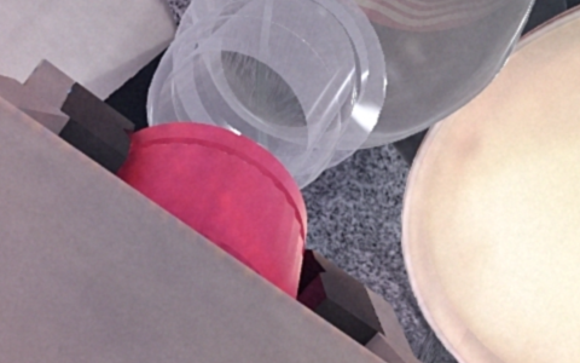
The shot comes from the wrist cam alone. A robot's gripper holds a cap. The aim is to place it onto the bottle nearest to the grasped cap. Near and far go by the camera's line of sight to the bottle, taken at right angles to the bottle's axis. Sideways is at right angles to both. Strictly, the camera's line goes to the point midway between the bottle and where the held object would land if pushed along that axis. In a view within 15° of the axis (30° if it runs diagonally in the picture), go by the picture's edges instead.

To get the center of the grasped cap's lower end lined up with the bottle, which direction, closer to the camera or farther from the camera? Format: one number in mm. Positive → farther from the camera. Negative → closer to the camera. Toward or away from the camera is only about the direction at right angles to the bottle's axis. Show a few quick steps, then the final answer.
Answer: Leading end at (195, 218), bottle at (230, 127)
Gap along the axis ≈ 4.4 mm
Pushed straight on, it lands at (207, 203)
Its miss has a component of 73.1 px farther from the camera
Scale that way ≈ 5.8 px/mm
Offset = 73.1 / 5.8 = 12.6 mm
Answer: -12.6
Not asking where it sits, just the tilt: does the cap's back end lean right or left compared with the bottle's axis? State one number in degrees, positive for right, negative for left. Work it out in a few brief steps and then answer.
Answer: Leading end at (195, 218)
10 mm back along its center line: (181, 263)
If it were straight, that would be at (164, 257)
The difference has a component of 17.2 px right
At about 7.62 px/mm, that's 17.2 / 7.62 = 2.3 mm
Its back end leans asin(2.3 / 10) = 13° that way, so its leading end points left
Answer: 13
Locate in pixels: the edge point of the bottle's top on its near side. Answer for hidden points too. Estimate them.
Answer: (284, 59)
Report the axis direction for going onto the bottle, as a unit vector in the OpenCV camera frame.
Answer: [0.43, -0.52, 0.74]
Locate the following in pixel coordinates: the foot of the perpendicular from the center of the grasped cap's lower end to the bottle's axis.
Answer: (217, 141)
